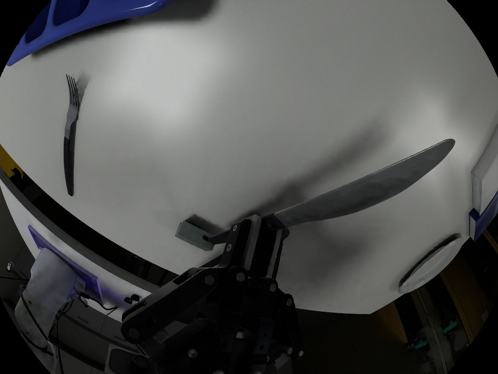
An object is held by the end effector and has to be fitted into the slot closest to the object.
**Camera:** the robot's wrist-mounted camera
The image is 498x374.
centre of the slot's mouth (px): [207, 238]
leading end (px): [210, 241]
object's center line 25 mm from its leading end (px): [220, 238]
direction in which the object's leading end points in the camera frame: [-0.57, 0.35, 0.75]
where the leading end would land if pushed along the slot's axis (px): [208, 242]
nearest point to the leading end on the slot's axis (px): [209, 238]

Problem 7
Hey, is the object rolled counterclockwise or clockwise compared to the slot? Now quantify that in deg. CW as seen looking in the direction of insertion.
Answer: Unclear from this view: probably between 27° clockwise and 0°. A closer look or another angle would help.

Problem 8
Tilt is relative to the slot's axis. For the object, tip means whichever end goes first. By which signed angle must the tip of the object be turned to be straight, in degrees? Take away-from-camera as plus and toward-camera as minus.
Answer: +5°

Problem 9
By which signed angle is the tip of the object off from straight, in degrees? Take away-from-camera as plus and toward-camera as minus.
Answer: -5°

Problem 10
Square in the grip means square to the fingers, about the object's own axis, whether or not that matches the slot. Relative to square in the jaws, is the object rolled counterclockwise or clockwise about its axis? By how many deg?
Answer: Can't tell exactly from this view: somewhere between 38° clockwise and 10° clockwise. I'd look again from closer, or from another side.
